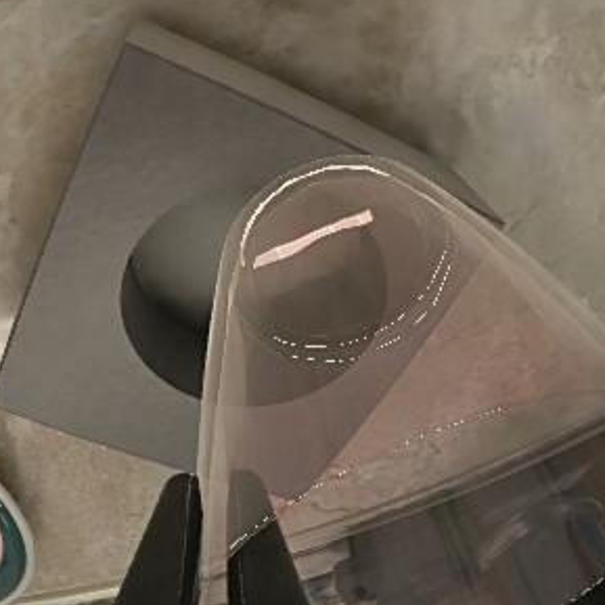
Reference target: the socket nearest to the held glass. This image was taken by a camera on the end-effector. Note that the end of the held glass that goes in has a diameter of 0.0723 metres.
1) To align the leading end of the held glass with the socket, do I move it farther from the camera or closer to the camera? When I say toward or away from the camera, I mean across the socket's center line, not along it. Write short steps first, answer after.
Leading end at [338, 261], socket at [255, 305]
Gap along the axis ≈ 4.5 mm
Pushed straight in, it lands at [335, 253]
Its miss has a component of 29.0 px closer to the camera
Scale that way ≈ 3.18 px/mm
Offset = 29.0 / 3.18 = 9.1 mm
Final answer: Farther

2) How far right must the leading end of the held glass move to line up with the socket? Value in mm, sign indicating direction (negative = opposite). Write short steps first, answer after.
Leading end at [338, 261], socket at [255, 305]
Gap along the axis ≈ 4.5 mm
Pushed straight in, it lands at [335, 253]
Its miss has a component of 90.6 px right
Scale that way ≈ 3.74 px/mm
Offset = 90.6 / 3.74 = 24.2 mm
Final answer: -24.2

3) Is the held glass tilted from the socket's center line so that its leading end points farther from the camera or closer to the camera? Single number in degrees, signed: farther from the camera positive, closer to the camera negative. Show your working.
If it were straight, the held glass would be seen about 31° from end-on
It's seen about 37° from end-on
Its rear end leans 37 - 31 = 6° farther from the camera, so its leading end points closer to the camera
Final answer: -6

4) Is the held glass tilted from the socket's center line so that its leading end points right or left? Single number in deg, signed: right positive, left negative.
-1

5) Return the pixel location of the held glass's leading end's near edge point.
[315, 157]

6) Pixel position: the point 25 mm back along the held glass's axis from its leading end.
[364, 322]

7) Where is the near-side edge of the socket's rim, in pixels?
[217, 185]

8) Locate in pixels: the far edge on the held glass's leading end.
[356, 345]

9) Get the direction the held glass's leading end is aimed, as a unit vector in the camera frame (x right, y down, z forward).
[-0.07, -0.49, 0.87]
